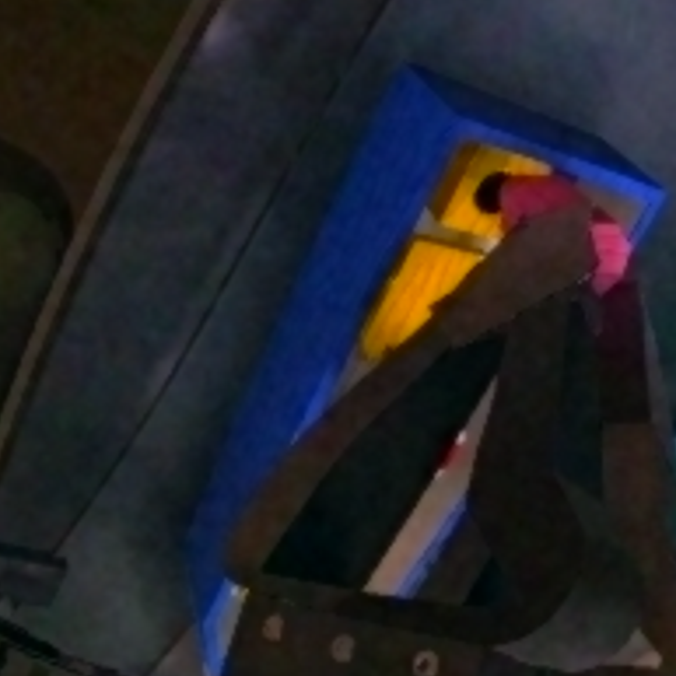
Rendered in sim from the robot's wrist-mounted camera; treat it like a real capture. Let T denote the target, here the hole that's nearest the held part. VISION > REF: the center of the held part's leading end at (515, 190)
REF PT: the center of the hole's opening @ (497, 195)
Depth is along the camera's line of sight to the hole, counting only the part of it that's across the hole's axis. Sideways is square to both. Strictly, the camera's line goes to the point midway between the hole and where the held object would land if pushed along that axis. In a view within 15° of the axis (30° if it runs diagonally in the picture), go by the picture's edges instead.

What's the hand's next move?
Tilt the held part's back end 5° further from the camera, pivoting on its leading end. Move the held part 4 mm to the left and 5 mm further from the camera. Then slide it straight in.
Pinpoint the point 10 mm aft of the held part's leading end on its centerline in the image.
(535, 209)
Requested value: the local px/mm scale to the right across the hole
4.3
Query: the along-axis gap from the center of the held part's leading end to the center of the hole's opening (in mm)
9
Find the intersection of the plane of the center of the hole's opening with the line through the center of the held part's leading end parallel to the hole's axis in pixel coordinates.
(498, 171)
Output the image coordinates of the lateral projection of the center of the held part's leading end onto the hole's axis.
(514, 214)
